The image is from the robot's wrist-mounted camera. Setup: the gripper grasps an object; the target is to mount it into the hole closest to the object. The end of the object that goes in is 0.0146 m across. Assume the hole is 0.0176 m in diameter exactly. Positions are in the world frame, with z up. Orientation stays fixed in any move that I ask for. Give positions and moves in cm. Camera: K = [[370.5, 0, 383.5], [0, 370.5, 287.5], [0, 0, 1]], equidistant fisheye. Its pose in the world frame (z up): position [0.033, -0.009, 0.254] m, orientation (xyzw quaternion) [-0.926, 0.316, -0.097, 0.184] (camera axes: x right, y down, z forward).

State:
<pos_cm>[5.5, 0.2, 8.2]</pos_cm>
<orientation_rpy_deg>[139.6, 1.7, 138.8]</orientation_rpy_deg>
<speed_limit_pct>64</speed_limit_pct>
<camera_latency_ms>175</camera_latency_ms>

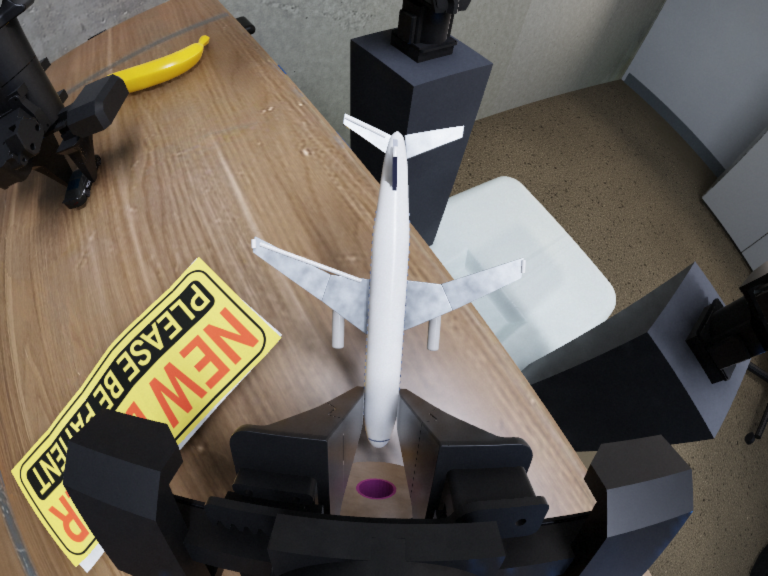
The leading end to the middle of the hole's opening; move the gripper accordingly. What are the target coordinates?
[4.1, -1.5, 6.8]
